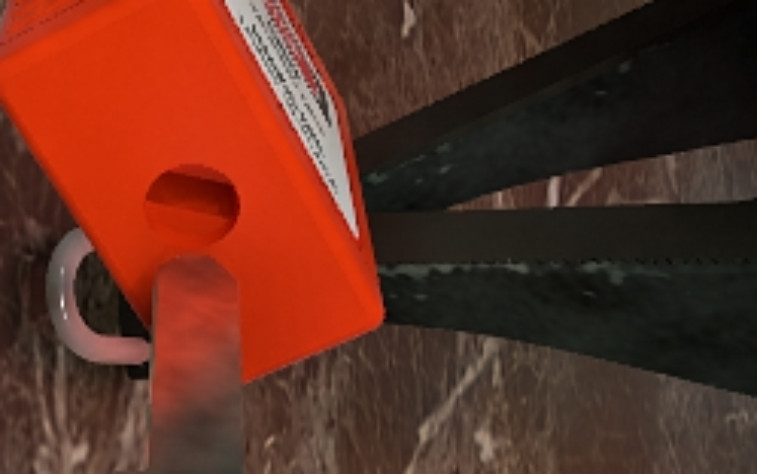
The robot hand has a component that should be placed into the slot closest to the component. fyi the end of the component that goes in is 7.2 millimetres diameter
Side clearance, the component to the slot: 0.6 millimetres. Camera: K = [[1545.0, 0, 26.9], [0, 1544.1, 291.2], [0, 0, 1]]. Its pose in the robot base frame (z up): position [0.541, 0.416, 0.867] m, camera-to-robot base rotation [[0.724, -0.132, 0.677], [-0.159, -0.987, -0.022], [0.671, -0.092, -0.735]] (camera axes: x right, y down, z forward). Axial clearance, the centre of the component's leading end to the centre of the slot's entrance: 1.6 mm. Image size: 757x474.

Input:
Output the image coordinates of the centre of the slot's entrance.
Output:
(191, 206)

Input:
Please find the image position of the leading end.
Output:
(196, 263)

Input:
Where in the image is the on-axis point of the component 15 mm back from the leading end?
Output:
(195, 369)

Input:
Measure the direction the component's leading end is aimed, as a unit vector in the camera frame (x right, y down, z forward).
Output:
[0.09, -0.58, 0.81]

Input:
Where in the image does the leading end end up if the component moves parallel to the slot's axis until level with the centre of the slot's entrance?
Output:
(196, 254)

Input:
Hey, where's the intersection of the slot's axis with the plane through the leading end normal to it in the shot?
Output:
(191, 215)

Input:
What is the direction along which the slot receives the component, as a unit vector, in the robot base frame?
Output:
[0.71, 0.49, -0.51]

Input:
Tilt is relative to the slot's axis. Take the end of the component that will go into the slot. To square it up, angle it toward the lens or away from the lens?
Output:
Away from the lens

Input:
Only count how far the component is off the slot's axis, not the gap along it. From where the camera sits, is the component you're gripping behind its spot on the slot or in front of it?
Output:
Behind

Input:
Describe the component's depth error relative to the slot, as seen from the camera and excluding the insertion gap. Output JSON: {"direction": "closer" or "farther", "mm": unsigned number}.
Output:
{"direction": "farther", "mm": 5}

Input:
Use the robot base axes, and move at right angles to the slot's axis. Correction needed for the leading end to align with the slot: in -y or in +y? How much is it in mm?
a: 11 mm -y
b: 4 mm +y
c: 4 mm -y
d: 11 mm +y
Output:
b

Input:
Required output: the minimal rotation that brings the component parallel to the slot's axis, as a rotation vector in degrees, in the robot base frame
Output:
[-3, 1, -3]

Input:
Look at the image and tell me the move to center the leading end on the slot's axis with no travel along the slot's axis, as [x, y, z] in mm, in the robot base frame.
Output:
[-1.7, 4.2, 1.7]
